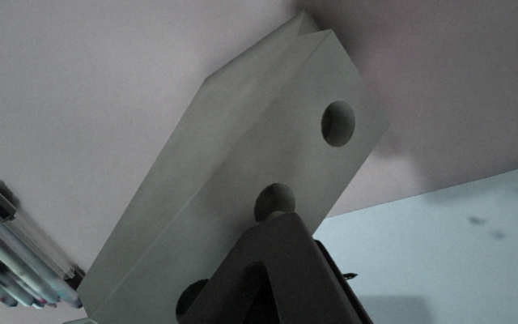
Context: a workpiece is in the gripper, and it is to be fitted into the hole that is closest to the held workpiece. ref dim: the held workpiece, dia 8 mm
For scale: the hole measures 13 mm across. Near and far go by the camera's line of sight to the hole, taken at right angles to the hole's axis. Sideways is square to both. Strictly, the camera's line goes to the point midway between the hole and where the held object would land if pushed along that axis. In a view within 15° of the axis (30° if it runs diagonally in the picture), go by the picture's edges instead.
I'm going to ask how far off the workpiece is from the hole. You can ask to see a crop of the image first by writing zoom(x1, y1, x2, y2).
zoom(190, 130, 340, 280)
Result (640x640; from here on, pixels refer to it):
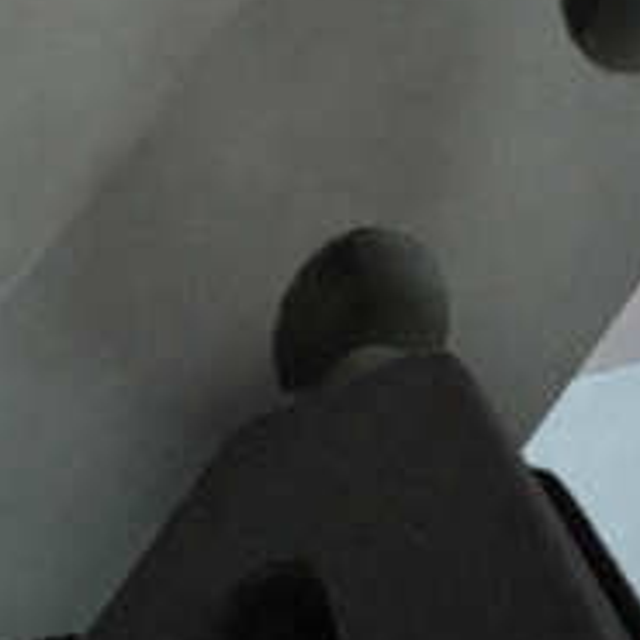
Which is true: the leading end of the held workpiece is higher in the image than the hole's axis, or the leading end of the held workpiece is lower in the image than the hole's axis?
lower
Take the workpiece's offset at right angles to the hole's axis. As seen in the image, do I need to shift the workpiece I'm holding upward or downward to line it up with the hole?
upward
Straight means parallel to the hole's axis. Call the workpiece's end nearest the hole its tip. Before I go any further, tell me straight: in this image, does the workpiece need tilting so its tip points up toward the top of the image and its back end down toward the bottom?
No
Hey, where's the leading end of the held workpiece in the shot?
(366, 406)
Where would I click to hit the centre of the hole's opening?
(364, 331)
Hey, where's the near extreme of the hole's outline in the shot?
(282, 296)
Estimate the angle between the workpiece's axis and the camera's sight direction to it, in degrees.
37 degrees
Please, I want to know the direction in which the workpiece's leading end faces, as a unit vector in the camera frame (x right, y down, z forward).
[-0.42, -0.26, 0.87]
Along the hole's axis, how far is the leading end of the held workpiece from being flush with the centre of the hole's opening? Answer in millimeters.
3 mm
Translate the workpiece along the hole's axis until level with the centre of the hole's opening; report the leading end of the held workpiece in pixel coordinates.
(340, 395)
